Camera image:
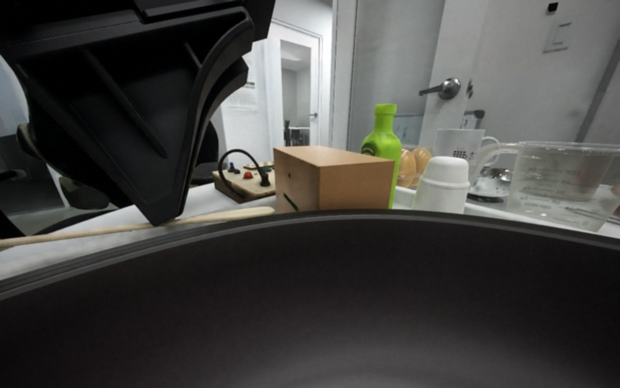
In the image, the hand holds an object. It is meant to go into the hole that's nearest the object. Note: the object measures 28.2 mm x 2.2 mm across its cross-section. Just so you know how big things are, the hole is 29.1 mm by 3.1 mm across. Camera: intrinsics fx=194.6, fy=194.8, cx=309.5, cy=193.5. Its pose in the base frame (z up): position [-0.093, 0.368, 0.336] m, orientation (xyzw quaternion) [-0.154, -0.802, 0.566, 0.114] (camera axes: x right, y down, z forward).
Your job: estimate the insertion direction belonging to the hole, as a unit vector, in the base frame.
[-1.00, -0.01, 0.00]
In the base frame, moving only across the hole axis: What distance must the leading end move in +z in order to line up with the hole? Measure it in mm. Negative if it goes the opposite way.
+4.2
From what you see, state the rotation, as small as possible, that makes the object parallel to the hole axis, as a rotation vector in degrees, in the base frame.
[0, 2, 1]
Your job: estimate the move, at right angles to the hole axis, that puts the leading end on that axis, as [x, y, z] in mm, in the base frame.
[0.0, -0.3, 4.2]
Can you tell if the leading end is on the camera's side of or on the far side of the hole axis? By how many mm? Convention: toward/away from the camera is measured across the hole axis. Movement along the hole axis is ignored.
Can't tell exactly from this view: probably between 4.0 mm to the camera's side and 7.0 mm to the far side. A closer look or another angle would help.
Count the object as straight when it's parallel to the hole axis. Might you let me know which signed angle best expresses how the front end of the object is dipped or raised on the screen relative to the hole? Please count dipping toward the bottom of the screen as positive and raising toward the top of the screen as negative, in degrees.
+2°
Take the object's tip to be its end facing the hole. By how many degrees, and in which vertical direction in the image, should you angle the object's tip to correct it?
2° up
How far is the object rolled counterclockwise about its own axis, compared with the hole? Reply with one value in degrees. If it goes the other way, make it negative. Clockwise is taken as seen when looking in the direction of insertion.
+13
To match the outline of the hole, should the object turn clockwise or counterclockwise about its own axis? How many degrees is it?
13 degrees clockwise
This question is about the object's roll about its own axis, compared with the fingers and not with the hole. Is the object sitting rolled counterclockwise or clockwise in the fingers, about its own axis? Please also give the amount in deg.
7 degrees clockwise
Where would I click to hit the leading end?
[273, 209]
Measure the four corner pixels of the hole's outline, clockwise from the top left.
[284, 193], [296, 207], [297, 211], [284, 197]
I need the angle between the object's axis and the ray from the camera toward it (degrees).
80
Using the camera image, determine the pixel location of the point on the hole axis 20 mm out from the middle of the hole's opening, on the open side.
[261, 205]
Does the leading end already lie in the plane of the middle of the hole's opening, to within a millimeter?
no
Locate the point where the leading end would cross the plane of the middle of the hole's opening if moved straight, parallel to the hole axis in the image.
[290, 207]
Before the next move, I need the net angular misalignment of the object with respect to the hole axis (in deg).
2
